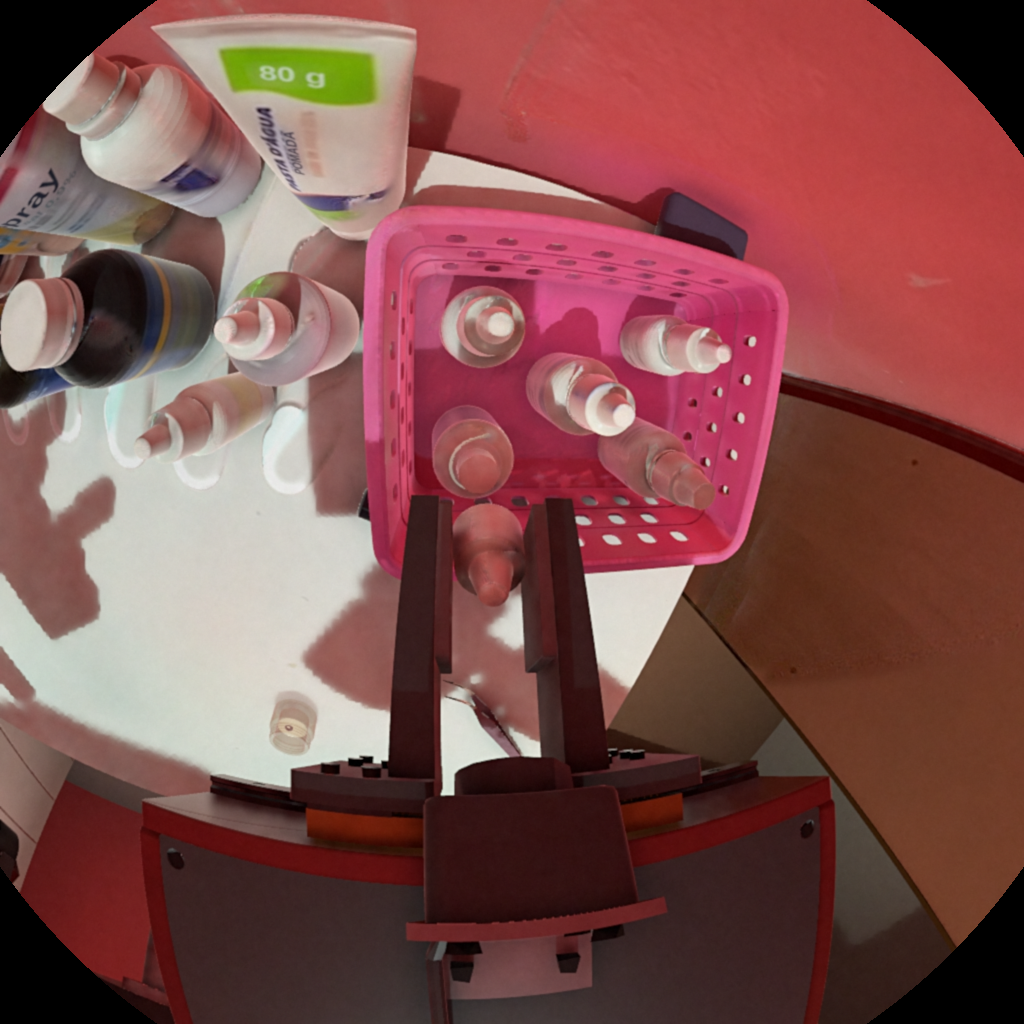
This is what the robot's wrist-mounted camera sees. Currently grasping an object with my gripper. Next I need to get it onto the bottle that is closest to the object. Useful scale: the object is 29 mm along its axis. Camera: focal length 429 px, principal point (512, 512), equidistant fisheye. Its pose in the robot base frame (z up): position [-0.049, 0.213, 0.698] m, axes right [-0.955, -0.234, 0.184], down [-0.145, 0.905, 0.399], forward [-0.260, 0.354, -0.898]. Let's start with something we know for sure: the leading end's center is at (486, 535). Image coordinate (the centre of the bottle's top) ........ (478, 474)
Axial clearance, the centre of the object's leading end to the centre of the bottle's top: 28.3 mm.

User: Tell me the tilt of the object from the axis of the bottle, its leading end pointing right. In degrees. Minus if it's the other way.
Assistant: 5

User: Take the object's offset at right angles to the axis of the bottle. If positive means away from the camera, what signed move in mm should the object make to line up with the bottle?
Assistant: -8 mm

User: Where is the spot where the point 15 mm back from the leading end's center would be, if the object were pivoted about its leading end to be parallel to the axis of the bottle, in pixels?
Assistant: (494, 562)

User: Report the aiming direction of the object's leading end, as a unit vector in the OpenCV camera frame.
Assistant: [-0.10, -0.41, 0.91]

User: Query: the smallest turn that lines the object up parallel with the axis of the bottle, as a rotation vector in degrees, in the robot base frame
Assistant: [1, -4, 0]

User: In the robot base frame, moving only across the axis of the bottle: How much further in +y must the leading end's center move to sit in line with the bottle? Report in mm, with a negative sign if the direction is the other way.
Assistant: -8

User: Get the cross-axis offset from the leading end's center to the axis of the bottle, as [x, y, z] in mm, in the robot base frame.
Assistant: [0.7, -8.4, 0.0]

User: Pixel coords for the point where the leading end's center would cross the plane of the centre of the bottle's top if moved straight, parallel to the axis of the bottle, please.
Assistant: (475, 498)

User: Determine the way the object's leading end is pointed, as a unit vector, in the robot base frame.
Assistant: [-0.08, -0.02, -1.00]

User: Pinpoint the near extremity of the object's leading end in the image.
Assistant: (476, 504)

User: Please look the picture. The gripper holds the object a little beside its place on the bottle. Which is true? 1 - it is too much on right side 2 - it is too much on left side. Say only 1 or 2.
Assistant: 2

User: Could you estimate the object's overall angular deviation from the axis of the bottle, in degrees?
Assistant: 5
